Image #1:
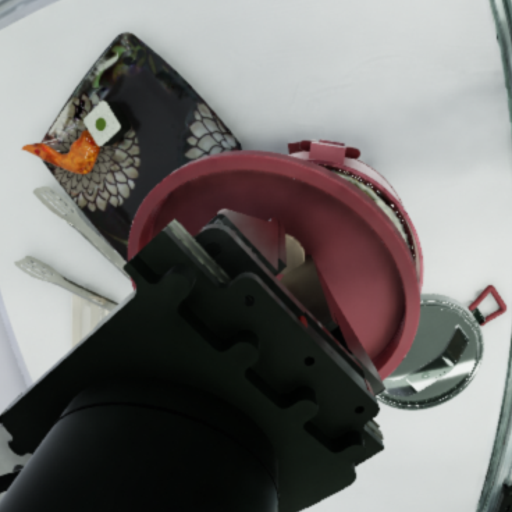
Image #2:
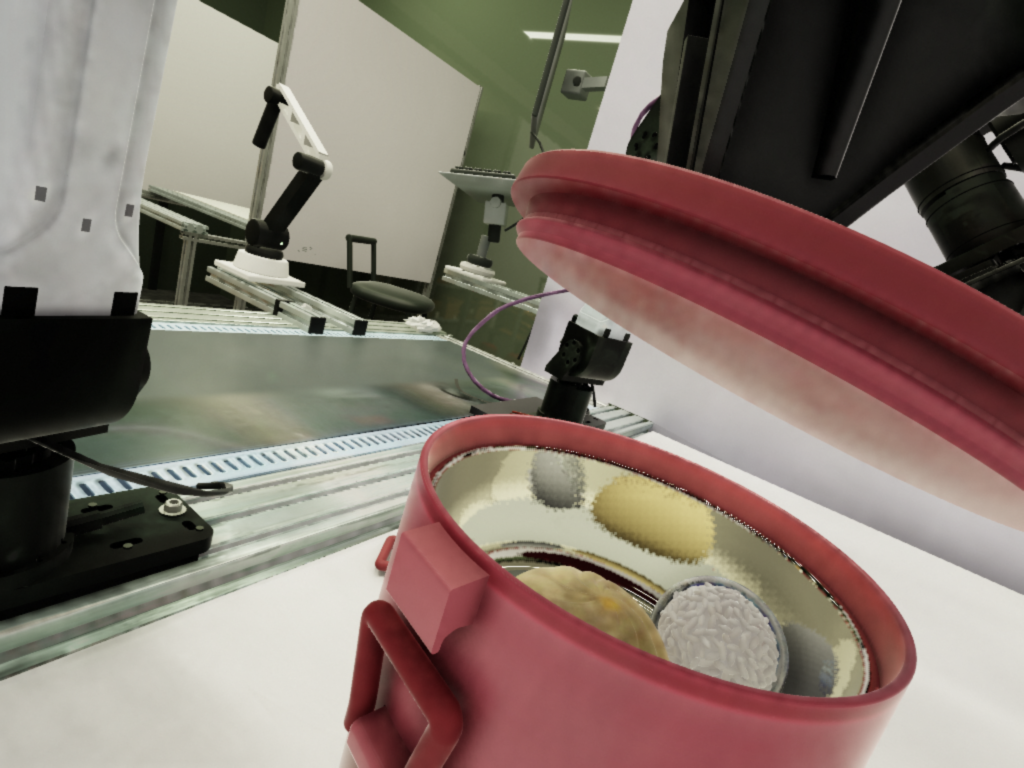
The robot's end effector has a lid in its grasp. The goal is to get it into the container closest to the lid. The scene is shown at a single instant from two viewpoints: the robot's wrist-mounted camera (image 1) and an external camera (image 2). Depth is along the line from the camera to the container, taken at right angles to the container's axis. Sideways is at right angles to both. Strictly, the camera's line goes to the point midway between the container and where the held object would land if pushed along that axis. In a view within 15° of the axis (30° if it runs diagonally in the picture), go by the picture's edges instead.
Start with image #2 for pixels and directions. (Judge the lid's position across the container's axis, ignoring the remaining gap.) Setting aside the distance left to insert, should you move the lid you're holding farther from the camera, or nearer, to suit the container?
Farther
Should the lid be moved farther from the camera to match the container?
Yes
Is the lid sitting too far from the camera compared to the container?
No
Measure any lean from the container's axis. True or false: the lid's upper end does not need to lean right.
true
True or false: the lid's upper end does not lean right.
false
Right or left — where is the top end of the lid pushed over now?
It is pushed over to the right.
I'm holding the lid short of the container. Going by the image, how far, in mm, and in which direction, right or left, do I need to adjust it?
9 mm, left
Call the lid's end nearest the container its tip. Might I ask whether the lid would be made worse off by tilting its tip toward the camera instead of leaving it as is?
Yes
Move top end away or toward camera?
toward
